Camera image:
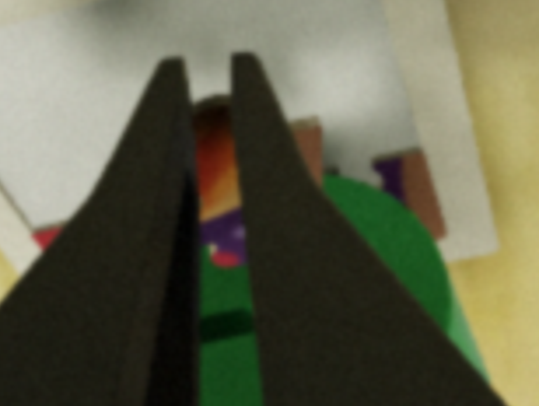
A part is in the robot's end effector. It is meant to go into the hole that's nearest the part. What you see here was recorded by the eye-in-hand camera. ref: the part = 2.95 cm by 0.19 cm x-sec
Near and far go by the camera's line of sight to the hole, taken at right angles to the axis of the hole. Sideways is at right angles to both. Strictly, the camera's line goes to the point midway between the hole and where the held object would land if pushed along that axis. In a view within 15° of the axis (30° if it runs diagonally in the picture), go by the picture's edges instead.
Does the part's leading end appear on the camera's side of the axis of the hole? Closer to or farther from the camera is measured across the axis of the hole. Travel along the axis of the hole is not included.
No
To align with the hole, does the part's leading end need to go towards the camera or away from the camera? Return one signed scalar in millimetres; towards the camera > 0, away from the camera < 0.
4
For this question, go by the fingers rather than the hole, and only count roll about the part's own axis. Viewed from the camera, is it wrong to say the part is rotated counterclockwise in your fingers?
No
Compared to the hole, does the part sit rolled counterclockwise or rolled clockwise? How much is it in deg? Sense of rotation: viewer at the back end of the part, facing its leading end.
Counterclockwise, 8 degrees
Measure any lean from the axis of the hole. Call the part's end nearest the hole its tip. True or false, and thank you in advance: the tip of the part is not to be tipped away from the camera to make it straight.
True
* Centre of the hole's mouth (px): [265, 316]
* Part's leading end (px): [239, 260]
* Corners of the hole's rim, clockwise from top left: [179, 321], [353, 282], [357, 310], [179, 349]
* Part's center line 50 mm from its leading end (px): [213, 102]
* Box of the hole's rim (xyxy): [179, 282, 357, 349]
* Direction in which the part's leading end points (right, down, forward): [0.13, 0.54, 0.83]
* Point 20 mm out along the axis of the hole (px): [225, 254]
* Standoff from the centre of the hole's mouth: 12 mm
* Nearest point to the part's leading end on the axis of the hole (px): [243, 281]
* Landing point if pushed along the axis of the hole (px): [261, 295]
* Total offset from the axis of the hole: 5 mm
